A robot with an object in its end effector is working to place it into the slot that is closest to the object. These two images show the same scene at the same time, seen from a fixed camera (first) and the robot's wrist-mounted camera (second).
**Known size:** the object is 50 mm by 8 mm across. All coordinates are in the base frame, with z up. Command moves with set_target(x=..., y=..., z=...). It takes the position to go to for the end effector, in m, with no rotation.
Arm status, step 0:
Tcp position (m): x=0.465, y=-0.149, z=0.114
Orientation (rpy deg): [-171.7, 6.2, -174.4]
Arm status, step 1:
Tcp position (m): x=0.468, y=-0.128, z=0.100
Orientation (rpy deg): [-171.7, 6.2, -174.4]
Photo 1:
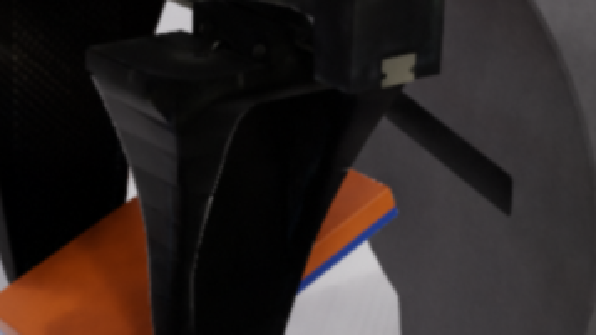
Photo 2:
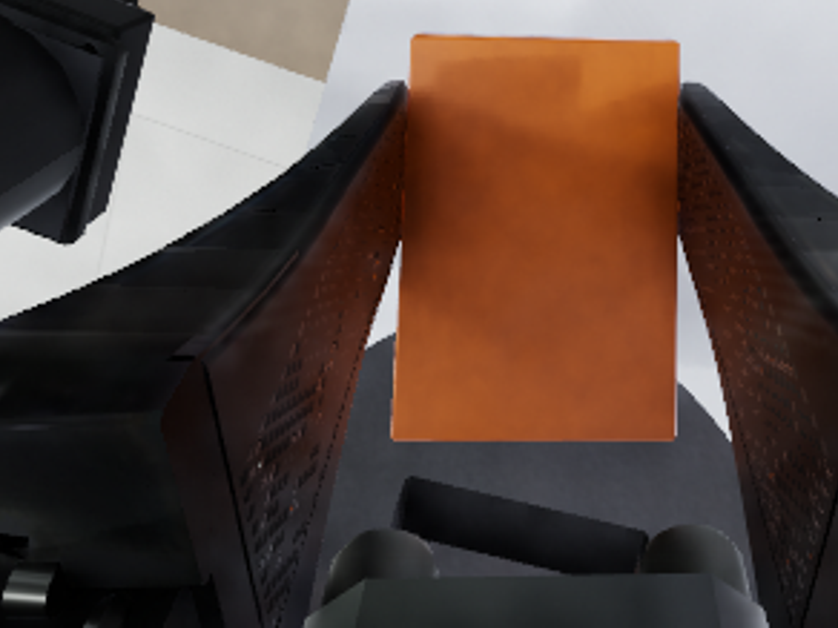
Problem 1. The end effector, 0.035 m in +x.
set_target(x=0.503, y=-0.128, z=0.100)
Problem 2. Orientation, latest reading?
[-171.7, 6.2, -174.4]
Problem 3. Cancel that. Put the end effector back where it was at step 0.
set_target(x=0.465, y=-0.149, z=0.114)
